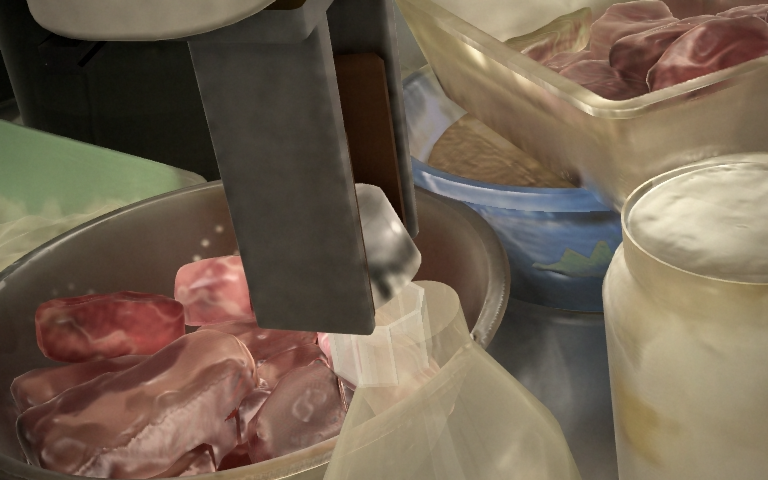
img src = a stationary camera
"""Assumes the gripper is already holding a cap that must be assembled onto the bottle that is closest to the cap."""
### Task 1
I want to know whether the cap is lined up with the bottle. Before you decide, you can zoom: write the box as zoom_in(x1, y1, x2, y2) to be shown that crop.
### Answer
zoom_in(280, 230, 470, 420)
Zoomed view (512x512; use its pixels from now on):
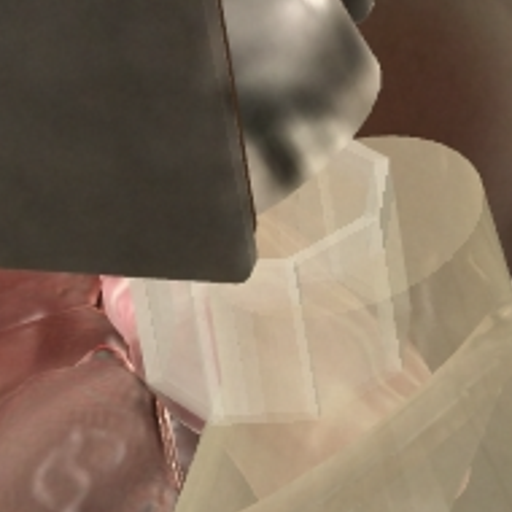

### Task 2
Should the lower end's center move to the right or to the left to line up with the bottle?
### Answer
right

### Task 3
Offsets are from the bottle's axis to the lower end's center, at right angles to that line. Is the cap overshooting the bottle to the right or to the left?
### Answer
left

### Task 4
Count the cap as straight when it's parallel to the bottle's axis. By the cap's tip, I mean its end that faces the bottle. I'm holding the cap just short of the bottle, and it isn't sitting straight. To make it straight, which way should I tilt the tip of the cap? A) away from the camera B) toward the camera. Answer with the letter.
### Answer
A

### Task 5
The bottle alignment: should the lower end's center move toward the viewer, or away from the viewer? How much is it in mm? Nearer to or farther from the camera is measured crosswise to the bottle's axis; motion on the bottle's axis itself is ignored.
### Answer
away, 2.6 mm

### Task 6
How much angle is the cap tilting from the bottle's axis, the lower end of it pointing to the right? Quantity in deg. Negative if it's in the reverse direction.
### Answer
21
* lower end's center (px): [228, 150]
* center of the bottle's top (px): [254, 194]
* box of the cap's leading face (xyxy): [78, 44, 380, 262]
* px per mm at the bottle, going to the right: 11.4
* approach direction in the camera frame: [0.13, 0.85, 0.51]
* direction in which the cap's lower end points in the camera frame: [0.48, 0.79, 0.38]
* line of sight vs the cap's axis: 67 degrees
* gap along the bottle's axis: 6.6 mm
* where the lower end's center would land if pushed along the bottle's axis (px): [238, 213]
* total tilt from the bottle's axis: 22 degrees
